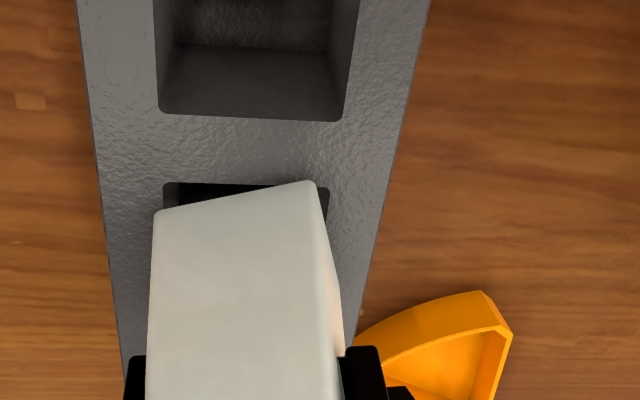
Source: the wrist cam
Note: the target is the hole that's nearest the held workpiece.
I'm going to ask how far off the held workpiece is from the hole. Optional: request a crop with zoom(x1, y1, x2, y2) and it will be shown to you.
zoom(70, 20, 450, 400)
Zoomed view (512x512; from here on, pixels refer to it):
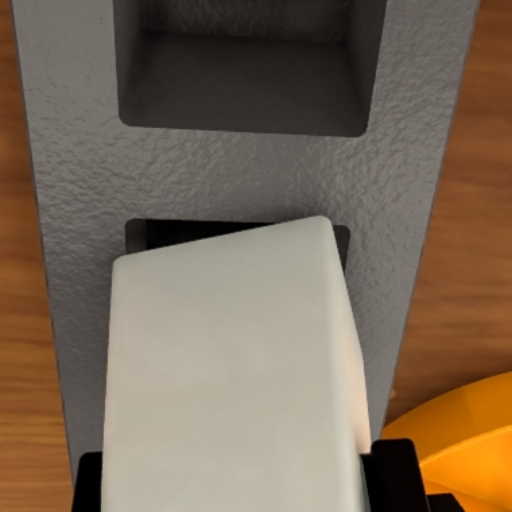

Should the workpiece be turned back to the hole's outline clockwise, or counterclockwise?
clockwise

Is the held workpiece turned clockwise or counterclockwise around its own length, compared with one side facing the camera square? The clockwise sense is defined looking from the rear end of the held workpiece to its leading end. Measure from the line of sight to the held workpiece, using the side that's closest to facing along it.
counterclockwise

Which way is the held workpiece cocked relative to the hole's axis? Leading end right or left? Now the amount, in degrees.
0°

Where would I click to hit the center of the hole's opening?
(235, 305)

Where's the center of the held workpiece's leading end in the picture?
(246, 310)

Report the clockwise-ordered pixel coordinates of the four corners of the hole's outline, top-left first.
(123, 217), (352, 225), (328, 377), (132, 376)

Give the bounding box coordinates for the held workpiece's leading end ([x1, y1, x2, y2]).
[110, 210, 363, 396]

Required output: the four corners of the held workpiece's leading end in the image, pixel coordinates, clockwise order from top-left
(110, 255), (328, 210), (363, 358), (176, 396)

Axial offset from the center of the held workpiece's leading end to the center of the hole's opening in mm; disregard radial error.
1.4 mm

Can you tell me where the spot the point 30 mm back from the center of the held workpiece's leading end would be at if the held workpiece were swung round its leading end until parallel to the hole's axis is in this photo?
(248, 454)

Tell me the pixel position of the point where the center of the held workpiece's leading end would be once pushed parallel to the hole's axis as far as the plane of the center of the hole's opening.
(246, 305)

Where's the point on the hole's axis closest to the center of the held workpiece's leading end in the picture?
(235, 311)
